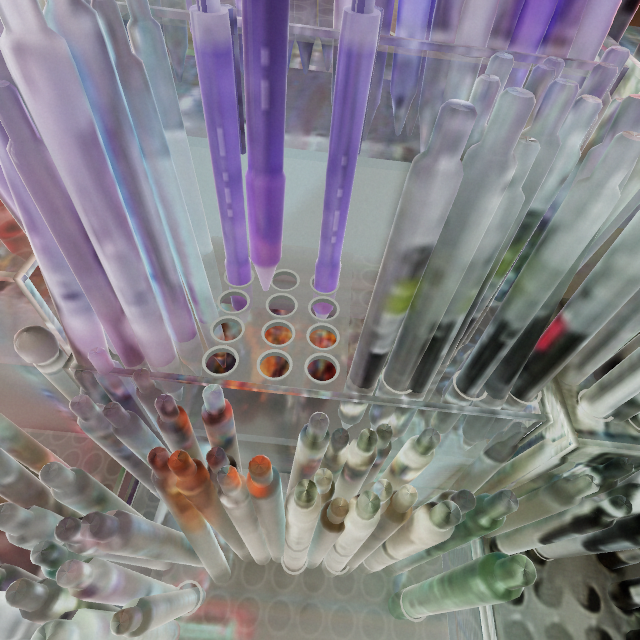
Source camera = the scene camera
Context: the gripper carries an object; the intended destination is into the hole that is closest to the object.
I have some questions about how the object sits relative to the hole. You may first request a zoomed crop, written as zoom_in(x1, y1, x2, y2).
zoom_in(150, 190, 320, 360)
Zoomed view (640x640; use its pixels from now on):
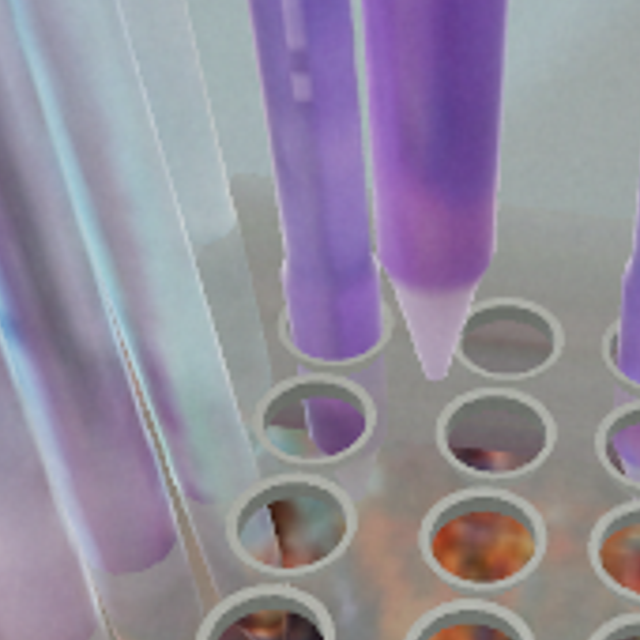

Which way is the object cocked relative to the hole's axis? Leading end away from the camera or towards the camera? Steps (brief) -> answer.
If it were straight, the object would be seen about 42° from end-on
It's seen about 47° from end-on
Its tail end leans 47 - 42 = 5° away from the camera, so its leading end points towards the camera
Answer: towards

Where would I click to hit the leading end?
(435,381)

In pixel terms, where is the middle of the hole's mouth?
(483,537)

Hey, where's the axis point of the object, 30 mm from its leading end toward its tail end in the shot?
(435,110)

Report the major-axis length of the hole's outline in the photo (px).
107 px

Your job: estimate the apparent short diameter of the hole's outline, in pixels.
86 px

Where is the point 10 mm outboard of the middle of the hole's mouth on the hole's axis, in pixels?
(483,479)

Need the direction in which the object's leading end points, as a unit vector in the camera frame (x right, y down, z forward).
[-0.10, 0.68, 0.73]

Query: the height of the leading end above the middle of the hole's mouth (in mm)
23.6 mm

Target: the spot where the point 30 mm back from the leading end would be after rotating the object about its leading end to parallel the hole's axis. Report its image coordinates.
(426,127)

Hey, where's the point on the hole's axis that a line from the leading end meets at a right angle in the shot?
(483,390)

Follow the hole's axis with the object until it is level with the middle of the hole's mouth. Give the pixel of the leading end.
(441,528)
